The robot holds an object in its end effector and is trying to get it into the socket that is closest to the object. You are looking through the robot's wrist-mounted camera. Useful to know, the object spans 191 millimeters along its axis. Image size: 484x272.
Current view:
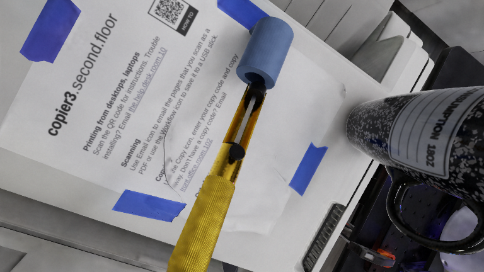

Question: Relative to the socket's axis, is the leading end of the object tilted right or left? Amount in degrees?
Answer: 0°
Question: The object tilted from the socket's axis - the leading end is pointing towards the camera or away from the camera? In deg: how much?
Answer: 23° away
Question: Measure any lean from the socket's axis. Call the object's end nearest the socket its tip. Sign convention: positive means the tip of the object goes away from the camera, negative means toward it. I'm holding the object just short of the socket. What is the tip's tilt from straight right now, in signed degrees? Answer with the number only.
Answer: 23
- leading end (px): [257, 87]
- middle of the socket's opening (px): [255, 78]
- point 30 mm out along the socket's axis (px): [242, 109]
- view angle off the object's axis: 42°
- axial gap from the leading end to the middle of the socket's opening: 0.005 m
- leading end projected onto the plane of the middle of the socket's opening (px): [259, 83]
